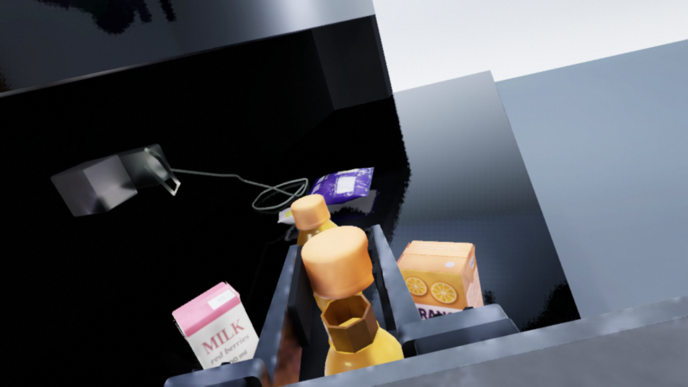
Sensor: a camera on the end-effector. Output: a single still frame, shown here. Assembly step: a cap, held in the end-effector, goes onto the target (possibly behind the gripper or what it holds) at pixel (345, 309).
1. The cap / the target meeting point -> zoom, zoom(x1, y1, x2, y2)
zoom(300, 210, 450, 360)
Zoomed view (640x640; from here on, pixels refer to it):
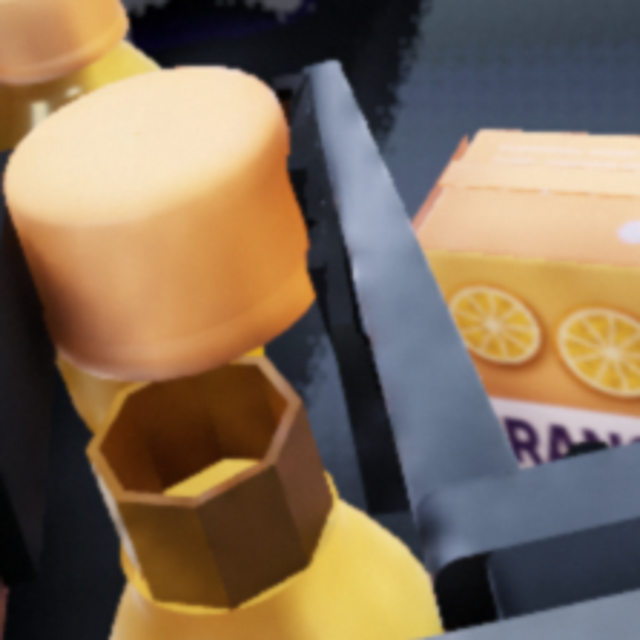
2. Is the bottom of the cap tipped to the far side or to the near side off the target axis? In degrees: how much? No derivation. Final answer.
1 degree to the near side
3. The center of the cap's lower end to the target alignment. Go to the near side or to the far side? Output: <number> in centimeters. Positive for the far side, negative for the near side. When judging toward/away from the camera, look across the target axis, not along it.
0.52
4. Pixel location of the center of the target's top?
(191, 423)
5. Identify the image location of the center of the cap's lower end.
(187, 285)
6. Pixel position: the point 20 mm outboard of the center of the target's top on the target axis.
(142, 283)
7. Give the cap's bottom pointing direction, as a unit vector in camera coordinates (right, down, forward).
[0.27, 0.90, 0.35]
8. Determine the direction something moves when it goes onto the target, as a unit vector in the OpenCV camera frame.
[0.27, 0.89, 0.37]
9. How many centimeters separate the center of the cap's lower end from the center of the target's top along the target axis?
2.13 cm
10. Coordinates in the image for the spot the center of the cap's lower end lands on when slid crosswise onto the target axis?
(139, 274)
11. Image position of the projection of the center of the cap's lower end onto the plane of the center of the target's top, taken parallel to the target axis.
(239, 438)
